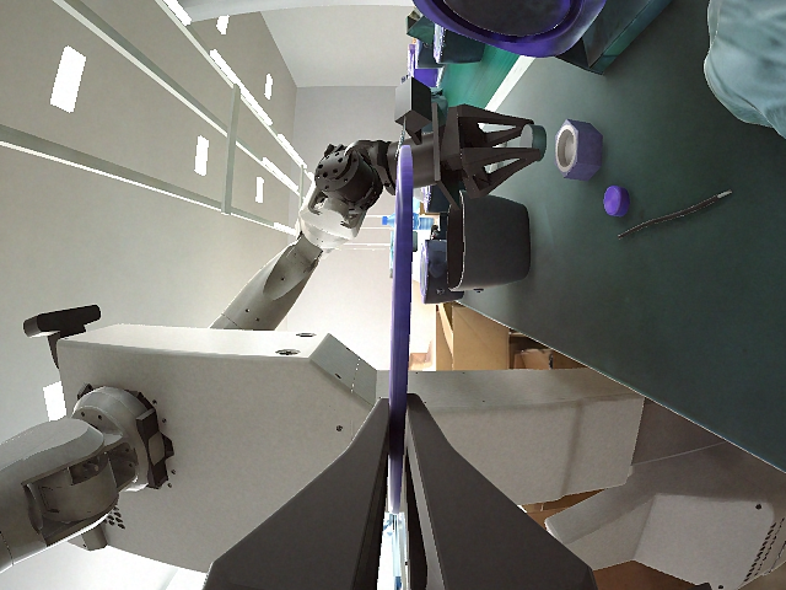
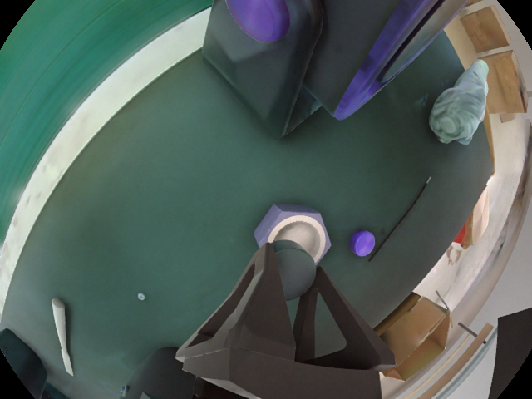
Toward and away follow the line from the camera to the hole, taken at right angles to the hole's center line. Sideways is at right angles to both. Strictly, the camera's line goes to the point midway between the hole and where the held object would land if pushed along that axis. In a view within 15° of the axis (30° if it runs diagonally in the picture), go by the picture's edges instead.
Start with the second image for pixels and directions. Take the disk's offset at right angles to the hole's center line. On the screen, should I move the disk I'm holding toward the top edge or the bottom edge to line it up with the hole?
top
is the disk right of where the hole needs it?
no
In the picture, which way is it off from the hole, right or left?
left
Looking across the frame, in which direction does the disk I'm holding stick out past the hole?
To the left.
